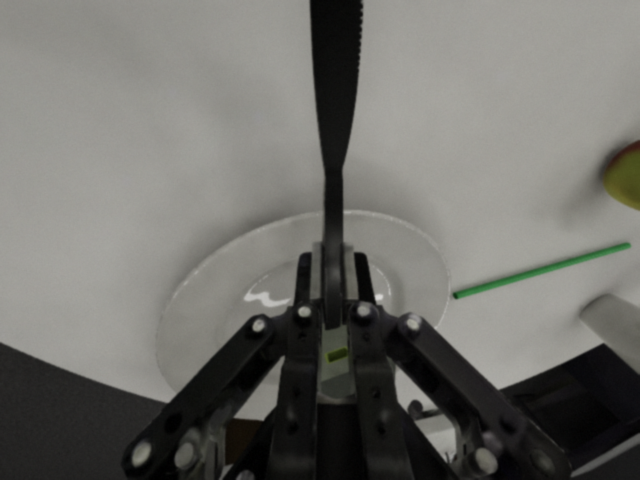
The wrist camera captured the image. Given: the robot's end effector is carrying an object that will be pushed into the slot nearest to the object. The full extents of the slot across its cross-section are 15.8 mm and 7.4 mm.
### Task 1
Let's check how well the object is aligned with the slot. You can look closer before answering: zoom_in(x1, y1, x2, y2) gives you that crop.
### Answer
zoom_in(280, 270, 380, 370)
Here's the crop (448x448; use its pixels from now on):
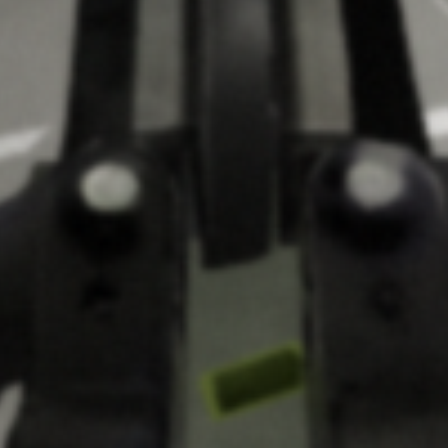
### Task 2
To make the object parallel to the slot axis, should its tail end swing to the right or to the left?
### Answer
left
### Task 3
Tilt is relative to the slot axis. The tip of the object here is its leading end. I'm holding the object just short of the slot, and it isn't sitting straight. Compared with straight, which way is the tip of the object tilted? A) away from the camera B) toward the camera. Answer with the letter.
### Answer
A
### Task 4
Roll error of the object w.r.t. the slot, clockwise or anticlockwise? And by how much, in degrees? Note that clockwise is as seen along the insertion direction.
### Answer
clockwise, 2 degrees
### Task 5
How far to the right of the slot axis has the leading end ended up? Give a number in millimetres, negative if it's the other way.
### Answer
0
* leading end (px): [233, 256]
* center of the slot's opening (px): [258, 379]
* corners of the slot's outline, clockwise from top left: [208, 376], [293, 346], [309, 383], [221, 414]
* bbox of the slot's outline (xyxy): [208, 346, 309, 414]
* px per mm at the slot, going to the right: 5.8
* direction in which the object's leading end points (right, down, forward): [0.03, 0.80, 0.60]
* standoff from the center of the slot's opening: 34 mm
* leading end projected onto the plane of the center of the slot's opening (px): [257, 379]
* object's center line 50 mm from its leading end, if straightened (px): [188, 20]
